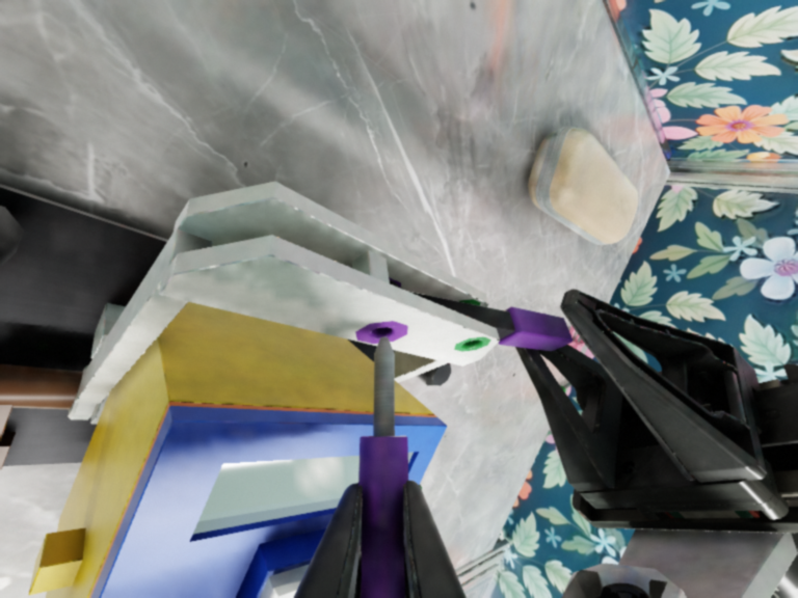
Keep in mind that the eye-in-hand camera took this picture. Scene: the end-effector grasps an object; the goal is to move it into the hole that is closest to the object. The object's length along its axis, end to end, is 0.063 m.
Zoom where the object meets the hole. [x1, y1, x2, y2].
[280, 280, 450, 450]
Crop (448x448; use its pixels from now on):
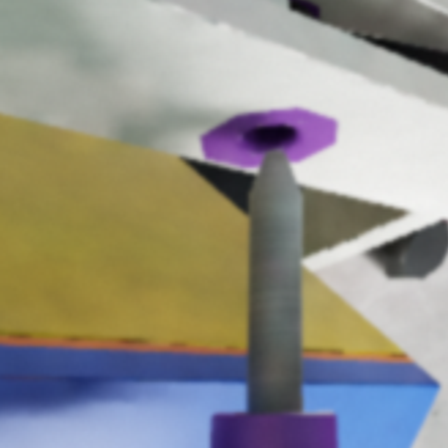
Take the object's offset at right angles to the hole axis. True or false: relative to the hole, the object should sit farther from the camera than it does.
True
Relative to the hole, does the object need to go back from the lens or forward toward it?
Back from the lens, 5.6 mm.
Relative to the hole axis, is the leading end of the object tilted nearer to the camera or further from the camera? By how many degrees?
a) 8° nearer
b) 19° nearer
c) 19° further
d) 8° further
a
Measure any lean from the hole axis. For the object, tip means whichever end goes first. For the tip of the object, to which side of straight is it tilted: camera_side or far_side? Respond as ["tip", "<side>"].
["tip", "camera_side"]
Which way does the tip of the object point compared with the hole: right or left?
Right
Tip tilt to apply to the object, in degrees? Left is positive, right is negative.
+7°
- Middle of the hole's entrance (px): [270, 139]
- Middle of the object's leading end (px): [275, 152]
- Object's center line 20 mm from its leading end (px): [275, 331]
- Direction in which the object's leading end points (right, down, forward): [-0.01, -0.93, 0.36]
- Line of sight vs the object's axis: 76°
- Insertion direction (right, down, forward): [-0.14, -0.87, 0.48]
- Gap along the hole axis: 0.0041 m
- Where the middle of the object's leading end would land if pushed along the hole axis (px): [271, 120]
